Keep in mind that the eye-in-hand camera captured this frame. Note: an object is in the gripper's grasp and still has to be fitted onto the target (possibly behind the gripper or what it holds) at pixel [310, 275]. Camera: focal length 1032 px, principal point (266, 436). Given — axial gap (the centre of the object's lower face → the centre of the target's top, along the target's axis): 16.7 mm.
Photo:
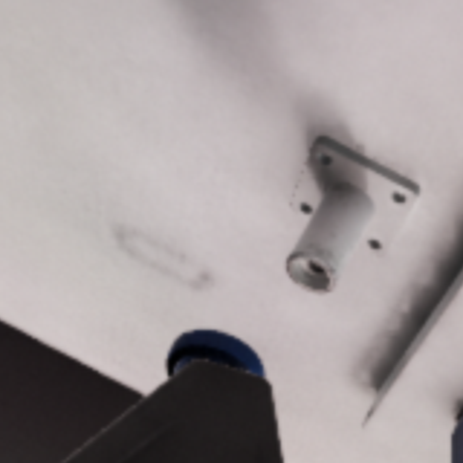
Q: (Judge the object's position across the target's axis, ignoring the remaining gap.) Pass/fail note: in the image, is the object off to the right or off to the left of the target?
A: Off to the left

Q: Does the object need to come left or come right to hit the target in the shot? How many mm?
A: Right, 5.4 mm
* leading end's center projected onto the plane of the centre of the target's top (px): (267, 277)
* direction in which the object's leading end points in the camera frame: [0.26, -0.77, 0.58]
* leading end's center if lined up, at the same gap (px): (262, 362)
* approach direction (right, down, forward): [0.42, -0.79, 0.44]

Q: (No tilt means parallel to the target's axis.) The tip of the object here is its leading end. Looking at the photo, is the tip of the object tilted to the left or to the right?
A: To the left.

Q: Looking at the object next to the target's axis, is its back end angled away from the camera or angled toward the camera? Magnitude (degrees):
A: toward, 10 degrees

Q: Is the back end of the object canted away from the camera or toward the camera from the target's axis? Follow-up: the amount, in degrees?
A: toward, 10 degrees
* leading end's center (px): (218, 361)

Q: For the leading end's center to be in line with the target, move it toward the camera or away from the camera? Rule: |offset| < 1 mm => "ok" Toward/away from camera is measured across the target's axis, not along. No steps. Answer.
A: toward

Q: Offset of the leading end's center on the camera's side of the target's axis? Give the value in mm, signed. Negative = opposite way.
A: -6.1
